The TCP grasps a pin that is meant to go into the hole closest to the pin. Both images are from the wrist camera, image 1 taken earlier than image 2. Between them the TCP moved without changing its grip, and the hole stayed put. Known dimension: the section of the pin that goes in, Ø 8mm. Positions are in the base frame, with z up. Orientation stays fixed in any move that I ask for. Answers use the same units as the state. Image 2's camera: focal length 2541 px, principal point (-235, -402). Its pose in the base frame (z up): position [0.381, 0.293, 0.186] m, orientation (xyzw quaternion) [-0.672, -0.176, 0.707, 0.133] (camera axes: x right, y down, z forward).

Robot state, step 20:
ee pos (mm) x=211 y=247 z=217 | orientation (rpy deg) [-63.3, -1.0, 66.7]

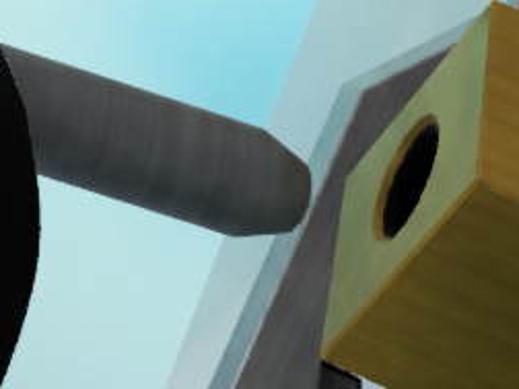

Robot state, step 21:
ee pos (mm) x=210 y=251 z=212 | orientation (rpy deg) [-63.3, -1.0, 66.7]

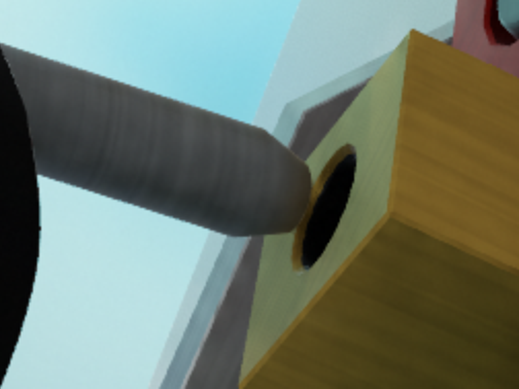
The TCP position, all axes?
x=210 y=251 z=212
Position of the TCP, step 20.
x=211 y=247 z=217
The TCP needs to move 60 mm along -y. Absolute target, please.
x=210 y=191 z=212
